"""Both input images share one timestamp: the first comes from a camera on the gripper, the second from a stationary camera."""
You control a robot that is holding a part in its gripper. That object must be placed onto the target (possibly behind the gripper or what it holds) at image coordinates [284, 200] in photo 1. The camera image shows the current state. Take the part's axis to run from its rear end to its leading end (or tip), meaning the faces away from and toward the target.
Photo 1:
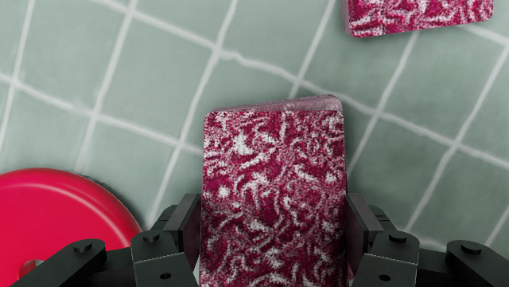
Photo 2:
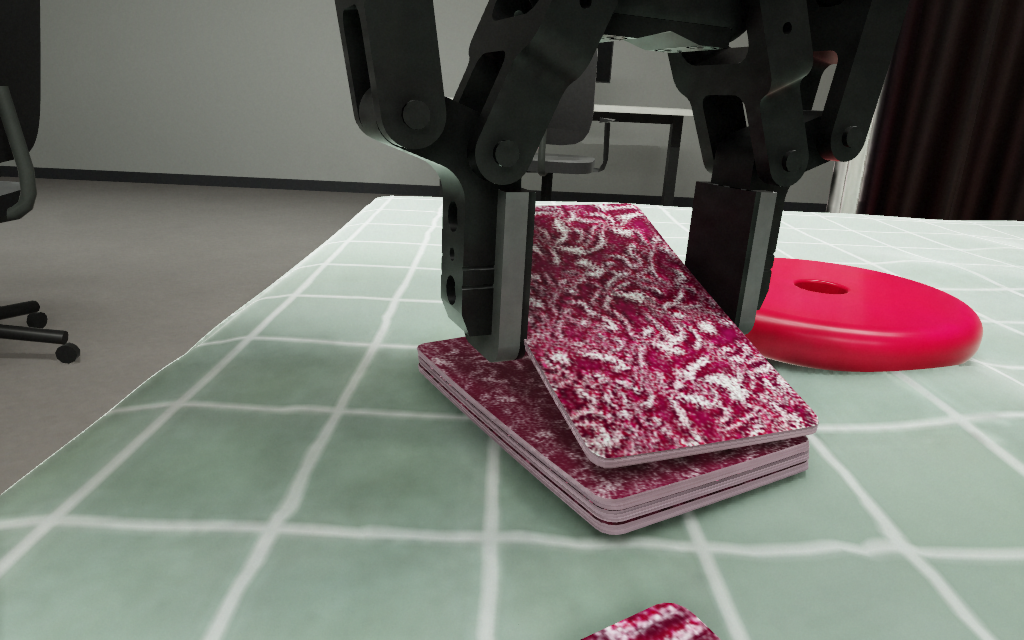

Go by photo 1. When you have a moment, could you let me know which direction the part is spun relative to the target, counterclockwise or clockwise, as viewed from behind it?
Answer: Clockwise
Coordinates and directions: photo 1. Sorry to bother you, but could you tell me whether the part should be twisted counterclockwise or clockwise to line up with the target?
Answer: Counterclockwise
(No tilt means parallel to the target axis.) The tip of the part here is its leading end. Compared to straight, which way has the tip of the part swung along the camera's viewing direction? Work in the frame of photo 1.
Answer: Away from the camera
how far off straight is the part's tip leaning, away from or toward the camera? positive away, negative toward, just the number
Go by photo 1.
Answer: +22°
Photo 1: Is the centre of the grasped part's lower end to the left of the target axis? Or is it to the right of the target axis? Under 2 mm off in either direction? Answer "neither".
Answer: left
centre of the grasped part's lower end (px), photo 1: x=272, y=217
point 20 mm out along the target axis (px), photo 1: x=287, y=218
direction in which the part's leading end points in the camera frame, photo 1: [0.05, 0.18, 0.98]
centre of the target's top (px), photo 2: x=589, y=386
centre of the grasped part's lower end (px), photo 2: x=617, y=313
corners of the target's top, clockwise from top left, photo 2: x=411, y=345, x=580, y=319, x=819, y=440, x=604, y=512
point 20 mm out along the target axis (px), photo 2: x=596, y=310
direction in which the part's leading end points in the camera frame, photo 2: [-0.22, 0.76, 0.61]
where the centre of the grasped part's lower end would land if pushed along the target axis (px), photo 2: x=610, y=383
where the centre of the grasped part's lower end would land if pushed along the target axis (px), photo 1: x=271, y=200
